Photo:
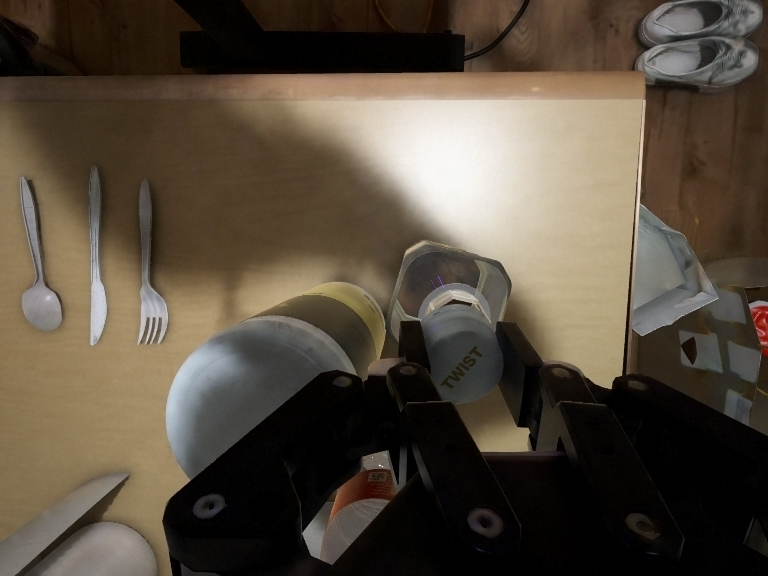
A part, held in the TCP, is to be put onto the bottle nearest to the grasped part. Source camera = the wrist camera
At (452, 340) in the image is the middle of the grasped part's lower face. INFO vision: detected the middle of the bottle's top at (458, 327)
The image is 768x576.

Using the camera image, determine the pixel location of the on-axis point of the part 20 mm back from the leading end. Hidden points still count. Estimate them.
(462, 366)
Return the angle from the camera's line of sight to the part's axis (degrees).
28 degrees
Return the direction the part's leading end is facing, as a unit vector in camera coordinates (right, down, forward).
[-0.02, -0.33, 0.94]
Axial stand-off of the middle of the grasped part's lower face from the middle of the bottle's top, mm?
Unclear when looking along the axis: roughly 3 to 22 mm. A side view would settle it.
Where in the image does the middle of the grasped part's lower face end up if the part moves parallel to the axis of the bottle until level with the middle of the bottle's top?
(451, 337)
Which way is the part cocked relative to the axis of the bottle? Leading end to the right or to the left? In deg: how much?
Left, 5 degrees
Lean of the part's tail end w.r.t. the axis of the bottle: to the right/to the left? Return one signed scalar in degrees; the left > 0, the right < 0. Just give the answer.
-5
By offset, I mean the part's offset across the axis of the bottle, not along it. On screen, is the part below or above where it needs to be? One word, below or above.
below
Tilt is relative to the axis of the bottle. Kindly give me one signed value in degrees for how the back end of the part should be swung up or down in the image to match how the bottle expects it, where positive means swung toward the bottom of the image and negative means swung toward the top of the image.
-13°
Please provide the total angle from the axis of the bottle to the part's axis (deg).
14 degrees
